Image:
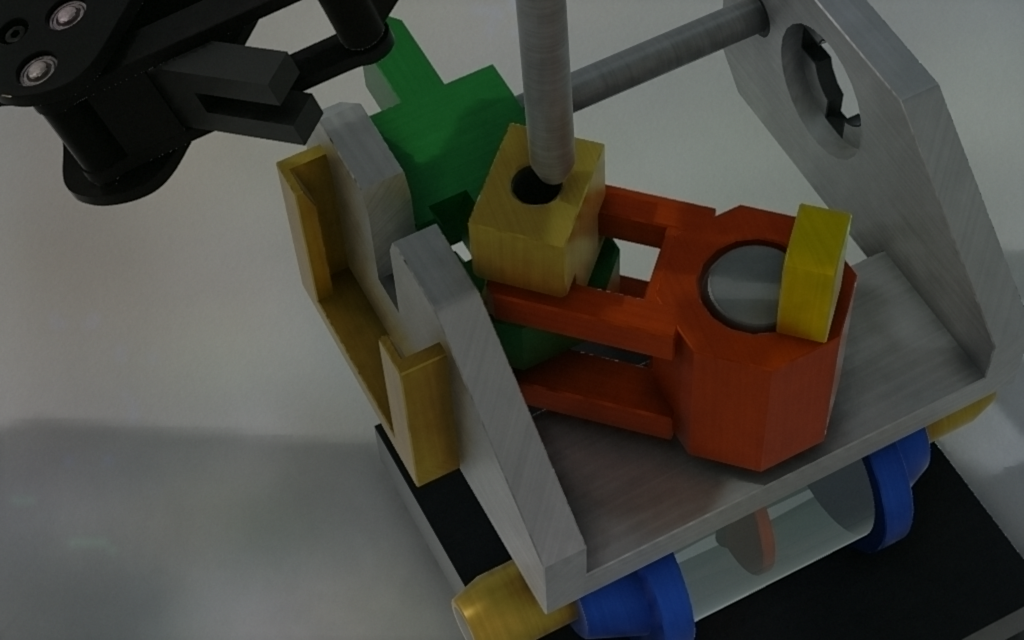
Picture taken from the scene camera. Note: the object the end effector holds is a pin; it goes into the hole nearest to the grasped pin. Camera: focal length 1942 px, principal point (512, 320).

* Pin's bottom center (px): (553, 173)
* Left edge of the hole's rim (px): (511, 184)
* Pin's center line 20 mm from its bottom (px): (548, 98)
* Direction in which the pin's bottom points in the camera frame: [0.06, 0.56, 0.82]
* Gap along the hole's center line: 0.0037 m
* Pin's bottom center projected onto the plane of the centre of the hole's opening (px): (554, 186)
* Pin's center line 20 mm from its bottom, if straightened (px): (551, 99)
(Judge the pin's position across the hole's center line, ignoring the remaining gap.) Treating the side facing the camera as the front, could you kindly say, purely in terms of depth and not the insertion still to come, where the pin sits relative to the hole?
In front of it
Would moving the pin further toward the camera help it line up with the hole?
No
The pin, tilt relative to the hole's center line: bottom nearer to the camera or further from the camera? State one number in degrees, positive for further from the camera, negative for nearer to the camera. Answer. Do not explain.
-1
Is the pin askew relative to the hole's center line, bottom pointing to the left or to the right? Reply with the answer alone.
Right
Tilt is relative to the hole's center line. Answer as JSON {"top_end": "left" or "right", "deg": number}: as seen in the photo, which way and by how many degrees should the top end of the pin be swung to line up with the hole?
{"top_end": "right", "deg": 2}
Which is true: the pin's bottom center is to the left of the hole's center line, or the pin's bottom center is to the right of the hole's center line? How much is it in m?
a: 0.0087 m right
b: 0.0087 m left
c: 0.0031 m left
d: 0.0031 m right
d
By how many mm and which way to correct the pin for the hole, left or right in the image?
3.1 mm left
